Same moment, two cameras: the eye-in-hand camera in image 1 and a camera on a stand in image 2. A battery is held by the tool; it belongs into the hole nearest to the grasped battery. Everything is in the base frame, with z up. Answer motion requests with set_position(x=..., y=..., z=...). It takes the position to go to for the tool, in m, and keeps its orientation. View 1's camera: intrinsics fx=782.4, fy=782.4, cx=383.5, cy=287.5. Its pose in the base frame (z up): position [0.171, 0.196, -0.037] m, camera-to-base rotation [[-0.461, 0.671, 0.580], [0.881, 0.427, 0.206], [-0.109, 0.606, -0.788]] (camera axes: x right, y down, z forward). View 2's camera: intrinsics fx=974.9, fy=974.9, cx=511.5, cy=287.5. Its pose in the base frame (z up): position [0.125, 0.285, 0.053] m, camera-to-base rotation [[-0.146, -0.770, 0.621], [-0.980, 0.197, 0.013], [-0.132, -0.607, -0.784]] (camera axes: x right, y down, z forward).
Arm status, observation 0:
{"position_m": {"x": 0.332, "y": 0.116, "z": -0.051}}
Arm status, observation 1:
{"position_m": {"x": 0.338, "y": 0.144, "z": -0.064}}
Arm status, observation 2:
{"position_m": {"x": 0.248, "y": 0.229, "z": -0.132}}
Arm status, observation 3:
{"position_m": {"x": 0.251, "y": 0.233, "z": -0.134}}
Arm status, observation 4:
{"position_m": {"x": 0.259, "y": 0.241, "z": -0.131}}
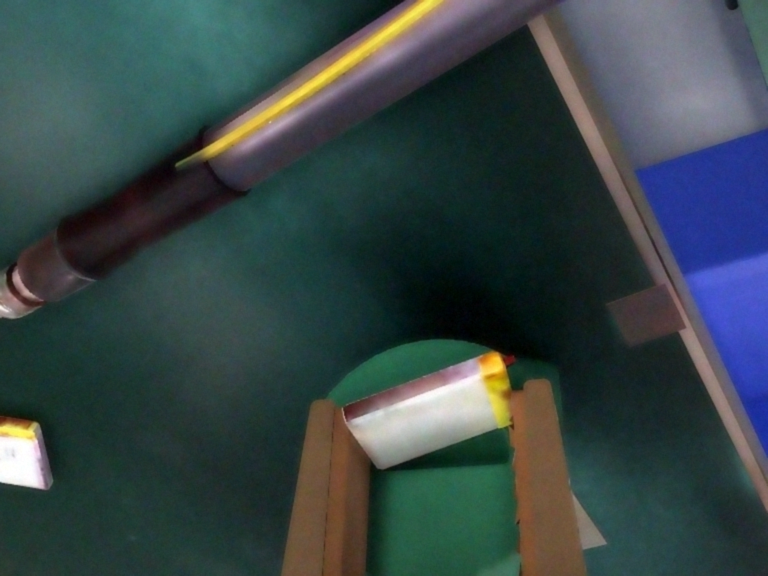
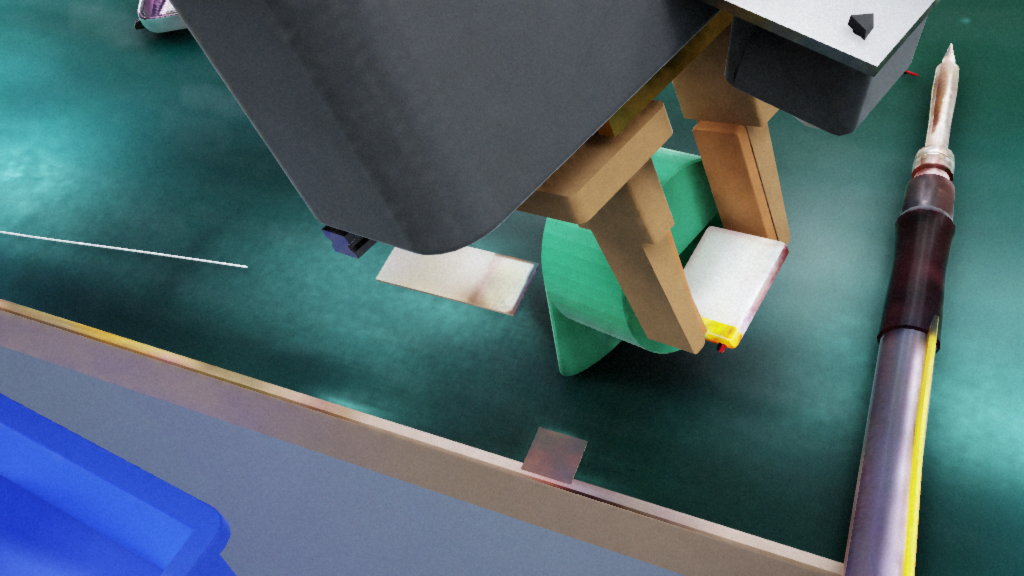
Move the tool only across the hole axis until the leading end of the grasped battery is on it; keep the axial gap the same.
set_position(x=0.262, y=0.238, z=-0.130)

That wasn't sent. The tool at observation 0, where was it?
{"x": 0.332, "y": 0.116, "z": -0.051}

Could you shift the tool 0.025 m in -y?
set_position(x=0.259, y=0.216, z=-0.131)
